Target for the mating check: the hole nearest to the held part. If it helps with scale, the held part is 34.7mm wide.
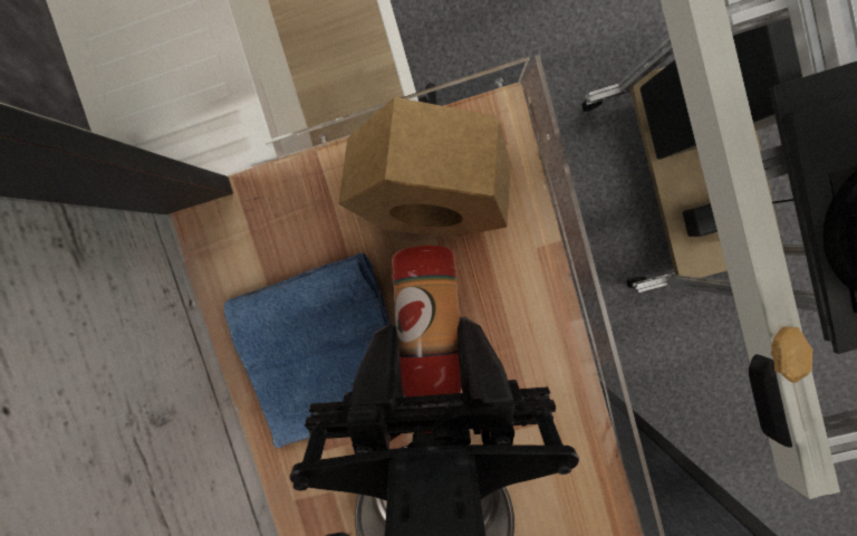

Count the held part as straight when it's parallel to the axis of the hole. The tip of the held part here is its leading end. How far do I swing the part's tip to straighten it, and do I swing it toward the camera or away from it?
2.5°, toward the camera
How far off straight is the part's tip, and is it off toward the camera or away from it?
2.5°, away from the camera
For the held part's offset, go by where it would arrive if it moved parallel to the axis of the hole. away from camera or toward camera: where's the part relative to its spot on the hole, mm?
away from camera, 15.7 mm
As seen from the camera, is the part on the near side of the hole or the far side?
far
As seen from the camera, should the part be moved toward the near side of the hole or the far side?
near
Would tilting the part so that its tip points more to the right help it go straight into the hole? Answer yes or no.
yes
